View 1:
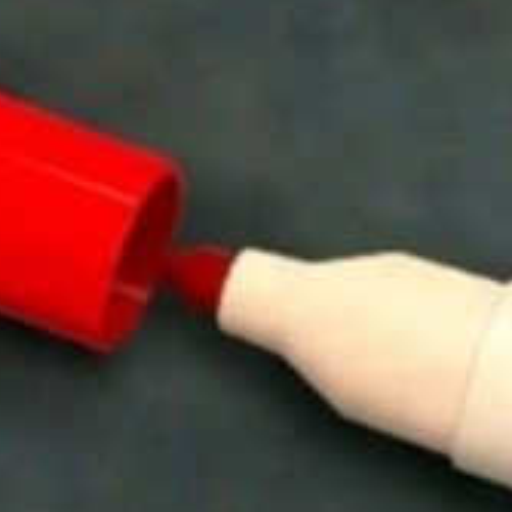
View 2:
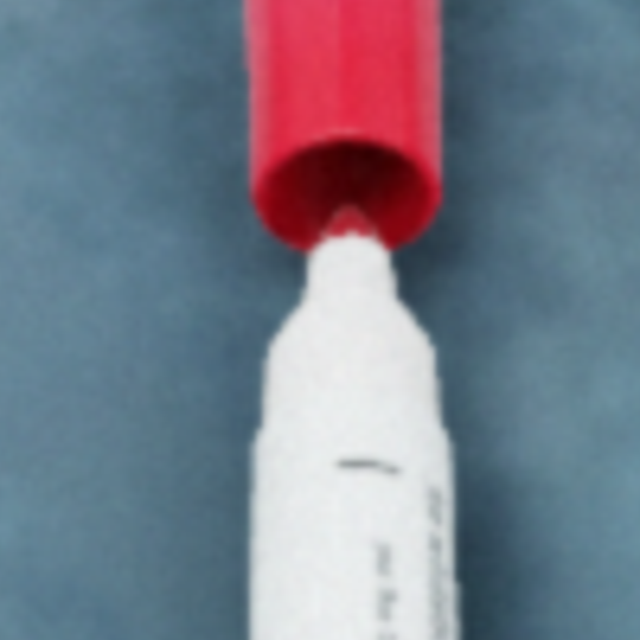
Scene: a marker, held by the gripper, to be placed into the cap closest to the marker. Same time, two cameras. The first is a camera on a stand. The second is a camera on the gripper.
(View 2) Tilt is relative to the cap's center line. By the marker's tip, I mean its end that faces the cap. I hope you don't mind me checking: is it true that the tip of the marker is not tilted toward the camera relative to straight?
Yes

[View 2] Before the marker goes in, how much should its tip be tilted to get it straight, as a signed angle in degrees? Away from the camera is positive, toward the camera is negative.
-4°

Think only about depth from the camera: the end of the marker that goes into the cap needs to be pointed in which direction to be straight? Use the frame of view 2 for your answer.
Toward the camera
